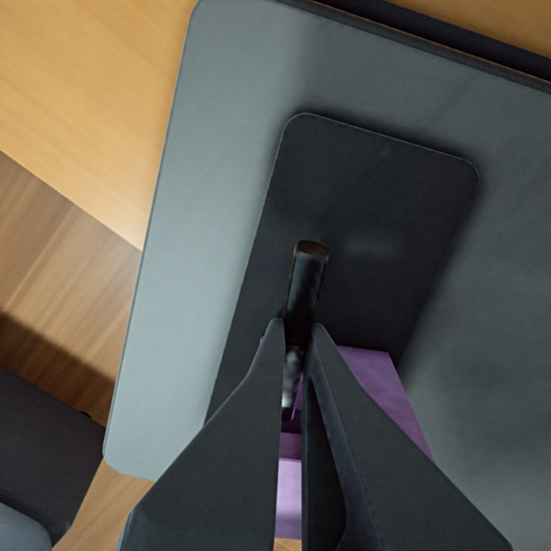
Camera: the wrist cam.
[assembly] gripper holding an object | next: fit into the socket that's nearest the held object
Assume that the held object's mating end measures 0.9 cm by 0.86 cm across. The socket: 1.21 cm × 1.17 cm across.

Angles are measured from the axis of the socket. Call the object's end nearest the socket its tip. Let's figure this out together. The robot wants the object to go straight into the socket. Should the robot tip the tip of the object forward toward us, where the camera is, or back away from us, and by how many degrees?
Forward toward us, 9 degrees.
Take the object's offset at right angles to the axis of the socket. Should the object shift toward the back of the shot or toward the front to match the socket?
Toward the front
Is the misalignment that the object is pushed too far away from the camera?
Yes
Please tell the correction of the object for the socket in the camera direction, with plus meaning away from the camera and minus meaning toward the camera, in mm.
-2 mm
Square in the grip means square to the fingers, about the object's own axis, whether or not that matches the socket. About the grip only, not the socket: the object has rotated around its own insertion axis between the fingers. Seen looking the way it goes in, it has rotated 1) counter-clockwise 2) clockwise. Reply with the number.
2
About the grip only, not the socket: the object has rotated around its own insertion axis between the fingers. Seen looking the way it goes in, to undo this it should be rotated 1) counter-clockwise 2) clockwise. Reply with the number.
1
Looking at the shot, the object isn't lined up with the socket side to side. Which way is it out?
Left
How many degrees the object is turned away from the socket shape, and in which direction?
6° clockwise
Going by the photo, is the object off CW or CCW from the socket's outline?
It's off 6° CW.
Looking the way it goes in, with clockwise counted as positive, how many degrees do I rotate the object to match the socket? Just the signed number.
-6
